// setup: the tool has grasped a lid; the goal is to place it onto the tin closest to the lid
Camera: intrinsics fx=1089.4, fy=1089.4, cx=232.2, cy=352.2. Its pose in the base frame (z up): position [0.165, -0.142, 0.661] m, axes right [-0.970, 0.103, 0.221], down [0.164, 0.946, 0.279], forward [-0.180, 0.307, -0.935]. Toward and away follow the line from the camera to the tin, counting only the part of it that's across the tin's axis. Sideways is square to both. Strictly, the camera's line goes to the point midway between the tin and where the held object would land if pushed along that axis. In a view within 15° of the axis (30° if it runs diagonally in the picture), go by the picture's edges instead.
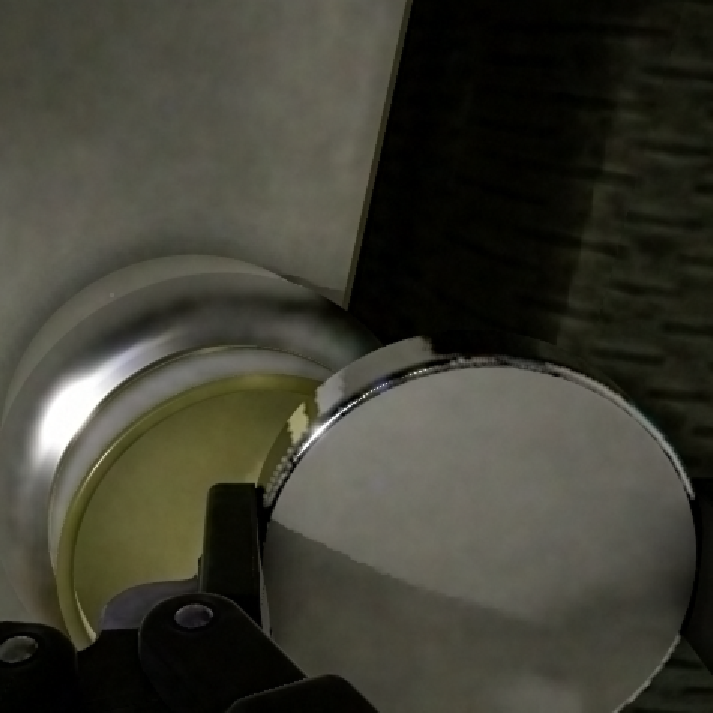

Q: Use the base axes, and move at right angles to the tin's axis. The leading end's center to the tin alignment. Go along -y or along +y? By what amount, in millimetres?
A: 3.3 mm +y
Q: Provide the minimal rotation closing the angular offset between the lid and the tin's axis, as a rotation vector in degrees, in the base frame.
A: [-2, -14, 0]
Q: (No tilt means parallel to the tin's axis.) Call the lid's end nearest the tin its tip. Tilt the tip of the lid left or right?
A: Left
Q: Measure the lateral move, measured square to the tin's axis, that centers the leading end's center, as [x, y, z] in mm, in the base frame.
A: [30.4, 3.3, 0.0]
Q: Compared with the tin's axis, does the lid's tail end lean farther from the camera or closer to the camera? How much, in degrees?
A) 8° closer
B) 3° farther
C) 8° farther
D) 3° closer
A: A
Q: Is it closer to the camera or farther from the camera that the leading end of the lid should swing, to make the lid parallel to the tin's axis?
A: closer
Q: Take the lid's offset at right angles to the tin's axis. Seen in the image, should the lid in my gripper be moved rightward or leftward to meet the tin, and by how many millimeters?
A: Leftward, 28.3 mm
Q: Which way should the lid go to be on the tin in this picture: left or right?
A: left
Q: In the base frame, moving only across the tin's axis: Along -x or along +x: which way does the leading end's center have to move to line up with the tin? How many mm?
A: 30.4 mm +x
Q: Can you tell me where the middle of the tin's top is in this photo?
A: (253,561)
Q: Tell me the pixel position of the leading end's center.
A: (459,531)
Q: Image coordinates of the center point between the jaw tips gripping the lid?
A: (454,522)
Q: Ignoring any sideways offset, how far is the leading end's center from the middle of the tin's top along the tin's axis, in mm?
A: 9.5 mm
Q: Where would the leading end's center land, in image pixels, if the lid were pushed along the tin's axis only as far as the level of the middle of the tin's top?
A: (435,505)
